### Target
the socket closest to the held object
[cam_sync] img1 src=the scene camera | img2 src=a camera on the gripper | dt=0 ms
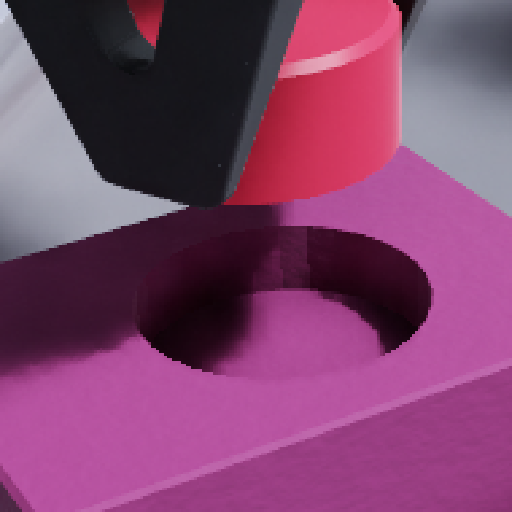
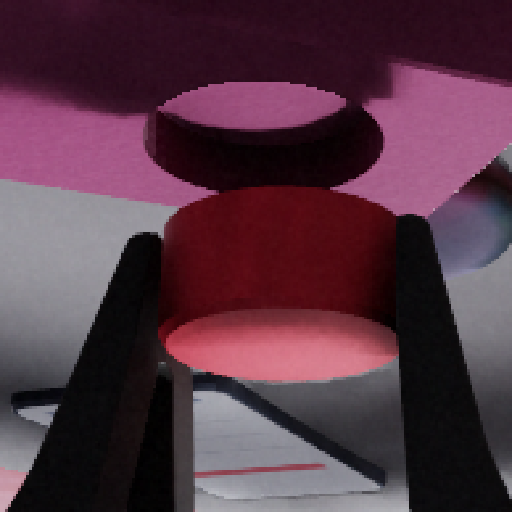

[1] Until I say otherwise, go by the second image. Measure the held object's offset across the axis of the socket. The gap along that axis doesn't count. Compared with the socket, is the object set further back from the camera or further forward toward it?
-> Further forward
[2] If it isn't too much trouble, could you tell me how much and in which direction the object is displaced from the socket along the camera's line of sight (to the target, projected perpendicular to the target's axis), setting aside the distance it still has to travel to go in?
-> 5.3 mm toward the camera
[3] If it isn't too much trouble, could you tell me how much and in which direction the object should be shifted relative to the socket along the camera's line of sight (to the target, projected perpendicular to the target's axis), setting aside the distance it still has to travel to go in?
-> 5.3 mm away from the camera
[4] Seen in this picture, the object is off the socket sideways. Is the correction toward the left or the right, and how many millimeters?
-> Toward the left, 3.0 mm
